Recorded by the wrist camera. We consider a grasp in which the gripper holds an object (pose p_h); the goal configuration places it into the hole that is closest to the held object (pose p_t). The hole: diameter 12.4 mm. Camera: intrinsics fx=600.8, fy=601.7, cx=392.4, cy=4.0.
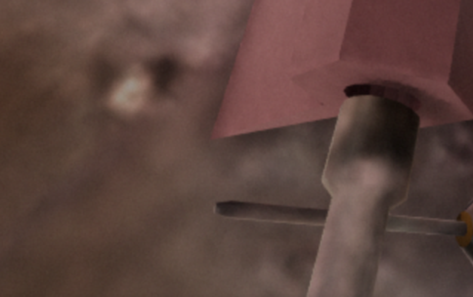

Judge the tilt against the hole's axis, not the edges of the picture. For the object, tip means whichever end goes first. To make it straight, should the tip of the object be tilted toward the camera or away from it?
The tip should be tilted 9° toward the camera.
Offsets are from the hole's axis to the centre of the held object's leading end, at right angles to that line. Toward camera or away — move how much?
4.6 mm away from the camera.
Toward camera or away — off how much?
4.6 mm toward the camera.
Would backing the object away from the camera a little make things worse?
No
